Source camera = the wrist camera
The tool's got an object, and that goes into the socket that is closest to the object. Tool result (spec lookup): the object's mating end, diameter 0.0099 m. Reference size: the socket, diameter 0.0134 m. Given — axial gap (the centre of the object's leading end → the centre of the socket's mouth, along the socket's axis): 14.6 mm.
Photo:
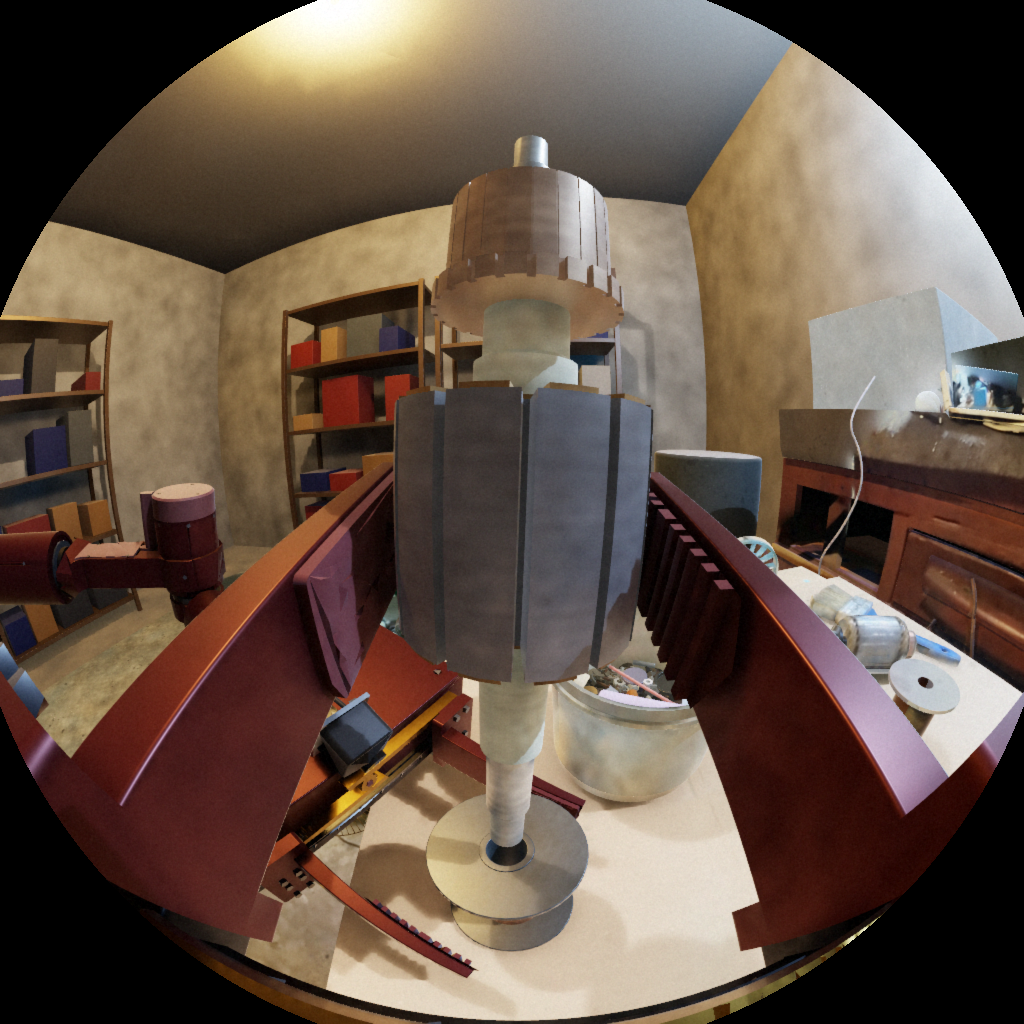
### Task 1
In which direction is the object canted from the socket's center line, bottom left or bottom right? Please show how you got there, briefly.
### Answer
Bottom at (506, 836)
50 mm back along its center line: (511, 728)
If it were straight, that would be at (498, 736)
The difference has a component of 14.2 px right
At about 4.36 px/mm, that's 14.2 / 4.36 = 3.3 mm
Its upper end leans asin(3.3 / 50) = 4° that way, so its bottom points left
Answer: left
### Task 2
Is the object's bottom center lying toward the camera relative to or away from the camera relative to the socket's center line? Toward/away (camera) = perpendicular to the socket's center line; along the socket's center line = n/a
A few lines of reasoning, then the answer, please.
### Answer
Bottom at (506, 836), socket at (506, 849)
Gap along the axis ≈ 14.6 mm
Pushed straight in, it lands at (508, 854)
Its miss has a component of 5.0 px toward the camera
Scale that way ≈ 2.34 px/mm
Offset = 5.0 / 2.34 = 2.1 mm
Answer: toward
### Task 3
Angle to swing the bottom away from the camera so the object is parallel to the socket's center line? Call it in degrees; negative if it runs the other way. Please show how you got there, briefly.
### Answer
Bottom at (506, 836)
50 mm back along its center line: (511, 728)
If it were straight, that would be at (498, 736)
The difference has a component of 7.6 px away from the camera
At about 2.97 px/mm, that's 7.6 / 2.97 = 2.6 mm
Its upper end leans asin(2.6 / 50) = 3° that way, so its bottom points toward the camera
Answer: 3
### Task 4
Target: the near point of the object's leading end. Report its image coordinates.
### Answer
(507, 848)
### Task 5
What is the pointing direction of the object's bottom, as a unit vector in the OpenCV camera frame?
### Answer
[-0.03, 0.99, 0.16]
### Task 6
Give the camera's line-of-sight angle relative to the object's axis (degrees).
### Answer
31°
